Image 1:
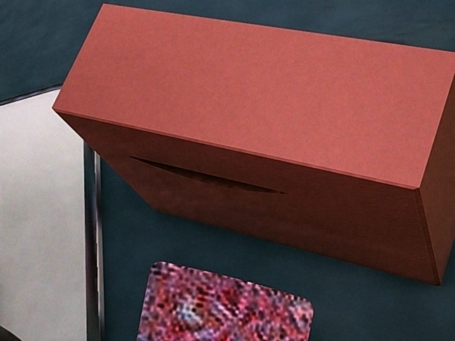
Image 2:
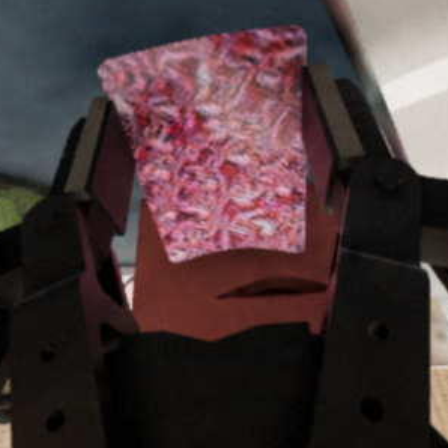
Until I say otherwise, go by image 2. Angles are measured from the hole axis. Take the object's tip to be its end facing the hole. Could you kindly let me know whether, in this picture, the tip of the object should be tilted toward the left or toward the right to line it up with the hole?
The tip should be tilted toward the left.
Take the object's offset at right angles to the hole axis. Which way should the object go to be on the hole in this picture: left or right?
right
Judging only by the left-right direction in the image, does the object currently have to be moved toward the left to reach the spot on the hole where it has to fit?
No
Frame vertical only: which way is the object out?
Toward the top
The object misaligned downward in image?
No
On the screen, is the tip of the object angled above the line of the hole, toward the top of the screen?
No
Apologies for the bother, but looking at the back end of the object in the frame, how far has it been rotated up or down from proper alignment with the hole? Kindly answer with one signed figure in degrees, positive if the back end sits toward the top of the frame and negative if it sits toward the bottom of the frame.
+20°
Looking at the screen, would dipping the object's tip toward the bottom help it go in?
No
